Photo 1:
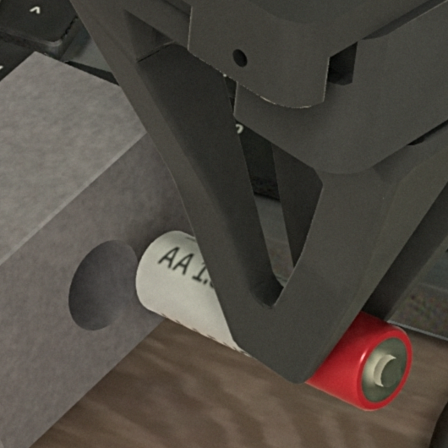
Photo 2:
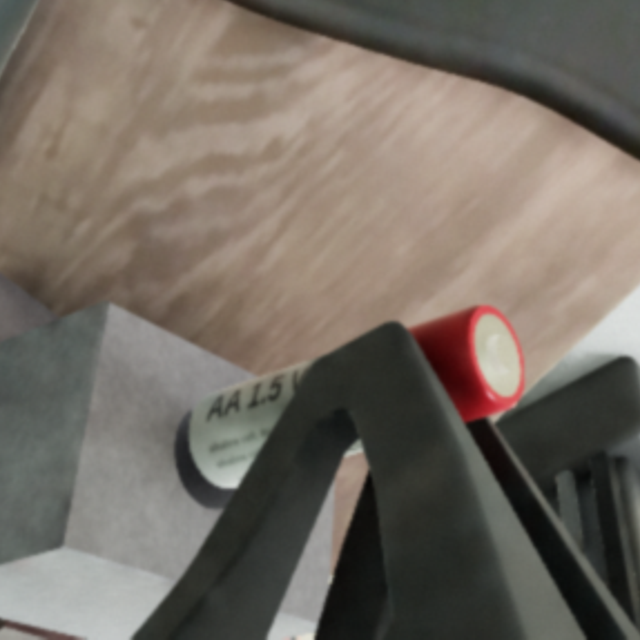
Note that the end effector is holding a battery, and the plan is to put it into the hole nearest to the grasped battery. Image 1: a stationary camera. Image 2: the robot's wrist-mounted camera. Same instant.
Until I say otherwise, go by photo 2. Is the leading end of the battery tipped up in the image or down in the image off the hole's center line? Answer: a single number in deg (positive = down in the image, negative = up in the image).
0.0
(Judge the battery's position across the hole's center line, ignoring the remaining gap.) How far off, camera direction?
7 mm too close to the camera.
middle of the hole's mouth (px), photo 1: [103, 285]
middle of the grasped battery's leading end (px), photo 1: [163, 269]
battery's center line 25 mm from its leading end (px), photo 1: [273, 319]
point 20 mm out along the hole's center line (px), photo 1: [188, 326]
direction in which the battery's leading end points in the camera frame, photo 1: [-0.70, -0.28, 0.66]
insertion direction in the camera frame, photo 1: [-0.69, -0.29, 0.66]
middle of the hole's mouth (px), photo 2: [212, 455]
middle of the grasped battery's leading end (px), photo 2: [220, 440]
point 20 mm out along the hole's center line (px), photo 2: [312, 425]
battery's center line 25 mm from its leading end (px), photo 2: [354, 399]
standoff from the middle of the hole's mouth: 8 mm
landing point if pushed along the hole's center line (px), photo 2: [179, 453]
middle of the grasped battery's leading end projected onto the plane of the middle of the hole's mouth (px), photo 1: [128, 253]
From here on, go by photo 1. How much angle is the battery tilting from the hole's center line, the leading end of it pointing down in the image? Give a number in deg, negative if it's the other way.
0.5
